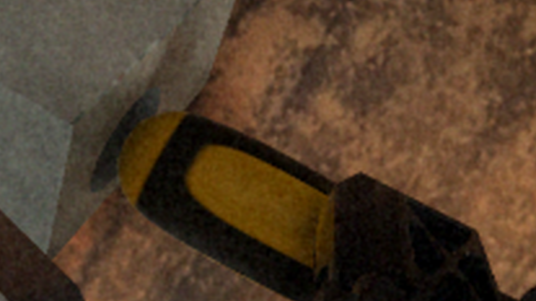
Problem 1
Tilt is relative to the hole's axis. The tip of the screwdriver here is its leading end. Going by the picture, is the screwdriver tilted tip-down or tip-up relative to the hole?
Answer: tip-down

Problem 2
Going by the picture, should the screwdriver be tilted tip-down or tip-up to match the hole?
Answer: tip-up

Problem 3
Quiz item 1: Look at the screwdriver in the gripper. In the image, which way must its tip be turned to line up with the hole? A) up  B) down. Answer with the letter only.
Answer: A

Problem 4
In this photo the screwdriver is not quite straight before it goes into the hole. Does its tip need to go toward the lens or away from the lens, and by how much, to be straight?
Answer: Away from the lens, 4°

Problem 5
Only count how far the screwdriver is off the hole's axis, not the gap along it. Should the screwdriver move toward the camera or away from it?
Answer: away

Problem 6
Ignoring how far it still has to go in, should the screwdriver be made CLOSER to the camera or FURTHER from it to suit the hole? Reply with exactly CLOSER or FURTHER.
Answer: FURTHER
